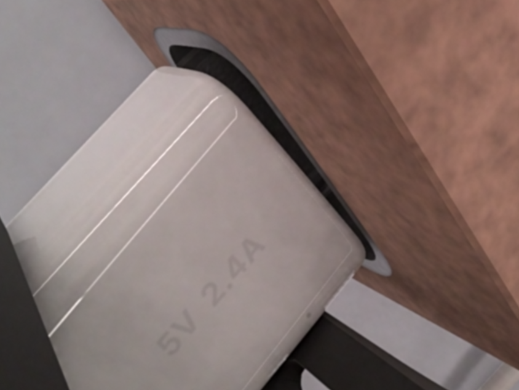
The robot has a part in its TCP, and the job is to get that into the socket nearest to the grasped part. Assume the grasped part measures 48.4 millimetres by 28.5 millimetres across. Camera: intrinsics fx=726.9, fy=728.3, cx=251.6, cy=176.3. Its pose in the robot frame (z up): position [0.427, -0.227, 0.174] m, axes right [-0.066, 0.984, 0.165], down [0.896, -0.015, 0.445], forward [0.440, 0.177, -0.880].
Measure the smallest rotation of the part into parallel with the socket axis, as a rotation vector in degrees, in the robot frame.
[2, 0, -3]

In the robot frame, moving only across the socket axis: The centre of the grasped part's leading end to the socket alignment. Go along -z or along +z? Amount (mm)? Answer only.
-z, 2.4 mm
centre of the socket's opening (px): (272, 155)

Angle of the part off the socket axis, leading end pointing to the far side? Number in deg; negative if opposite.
-1
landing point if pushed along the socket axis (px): (275, 153)
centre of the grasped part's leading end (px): (267, 160)

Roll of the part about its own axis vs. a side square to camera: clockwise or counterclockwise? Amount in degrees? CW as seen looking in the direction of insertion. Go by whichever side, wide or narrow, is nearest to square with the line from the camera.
clockwise, 30 degrees

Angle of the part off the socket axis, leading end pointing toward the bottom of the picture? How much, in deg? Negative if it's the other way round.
-4

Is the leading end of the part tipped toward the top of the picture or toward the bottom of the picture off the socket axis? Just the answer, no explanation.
up
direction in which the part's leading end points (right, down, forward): [0.65, -0.74, 0.20]
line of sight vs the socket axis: 75 degrees

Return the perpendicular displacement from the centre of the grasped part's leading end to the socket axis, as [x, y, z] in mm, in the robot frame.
[1.7, 0.0, -2.4]

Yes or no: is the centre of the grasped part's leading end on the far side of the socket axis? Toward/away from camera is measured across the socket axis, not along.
no

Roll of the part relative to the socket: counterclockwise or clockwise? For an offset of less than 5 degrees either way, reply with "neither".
neither
